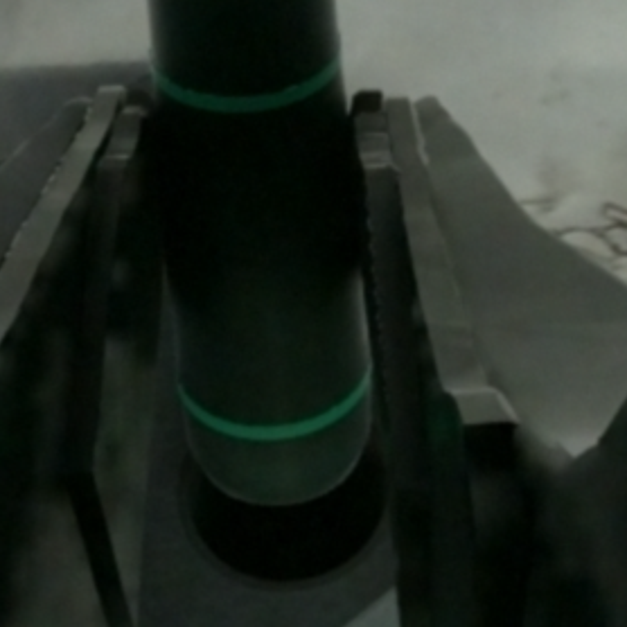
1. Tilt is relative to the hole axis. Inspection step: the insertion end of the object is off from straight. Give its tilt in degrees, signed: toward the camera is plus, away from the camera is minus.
14°
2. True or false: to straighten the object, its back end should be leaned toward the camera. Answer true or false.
true
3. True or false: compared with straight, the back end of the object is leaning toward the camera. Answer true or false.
false
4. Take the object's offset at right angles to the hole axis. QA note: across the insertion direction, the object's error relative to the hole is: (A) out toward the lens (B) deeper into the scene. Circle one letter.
B
